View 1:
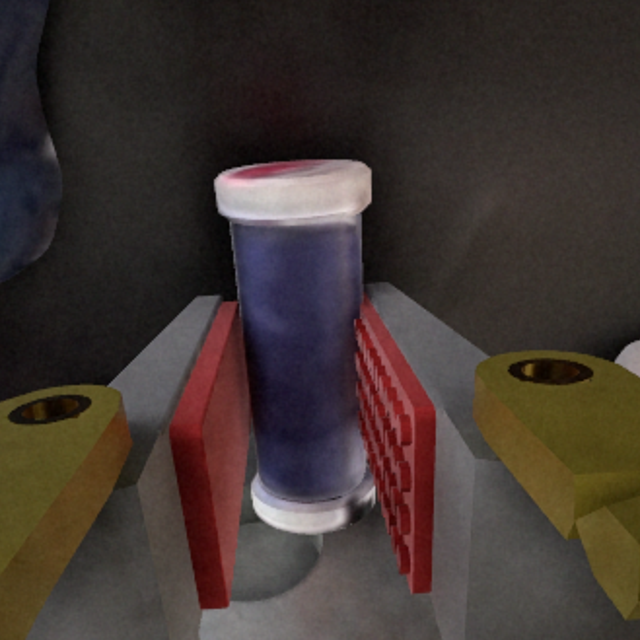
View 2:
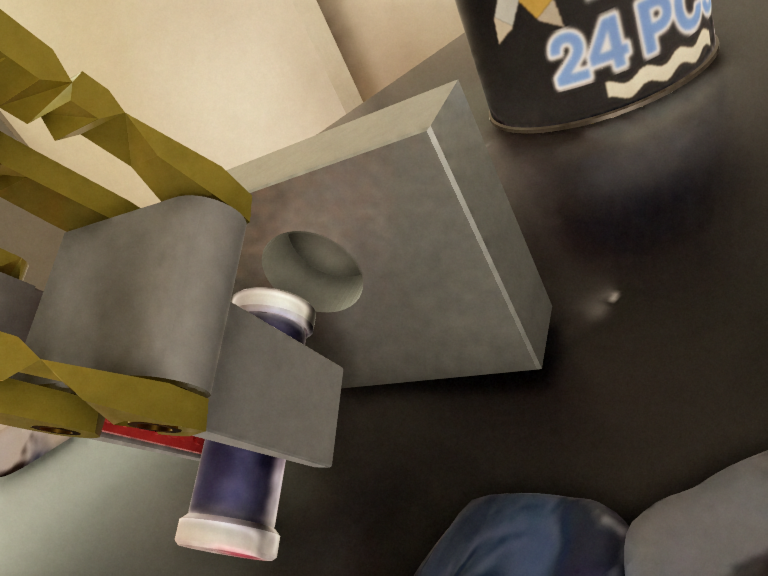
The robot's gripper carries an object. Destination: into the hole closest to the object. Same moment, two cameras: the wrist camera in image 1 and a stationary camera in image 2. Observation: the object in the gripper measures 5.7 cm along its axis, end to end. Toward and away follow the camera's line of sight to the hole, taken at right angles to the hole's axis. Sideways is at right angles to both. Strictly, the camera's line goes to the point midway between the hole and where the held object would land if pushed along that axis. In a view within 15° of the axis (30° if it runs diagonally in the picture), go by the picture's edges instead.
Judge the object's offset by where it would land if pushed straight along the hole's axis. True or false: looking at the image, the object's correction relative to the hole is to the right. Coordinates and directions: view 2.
True

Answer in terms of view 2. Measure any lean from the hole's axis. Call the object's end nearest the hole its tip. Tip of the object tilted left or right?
Left

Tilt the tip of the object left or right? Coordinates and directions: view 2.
Right

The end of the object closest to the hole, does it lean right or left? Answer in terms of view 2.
It leans left.

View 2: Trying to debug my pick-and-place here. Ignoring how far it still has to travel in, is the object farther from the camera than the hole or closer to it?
Farther

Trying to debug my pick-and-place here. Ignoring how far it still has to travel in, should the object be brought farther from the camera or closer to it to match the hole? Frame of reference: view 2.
Closer

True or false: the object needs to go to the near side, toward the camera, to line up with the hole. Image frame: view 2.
True

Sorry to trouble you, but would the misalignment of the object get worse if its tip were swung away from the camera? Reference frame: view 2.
No

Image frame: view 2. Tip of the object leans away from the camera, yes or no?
No
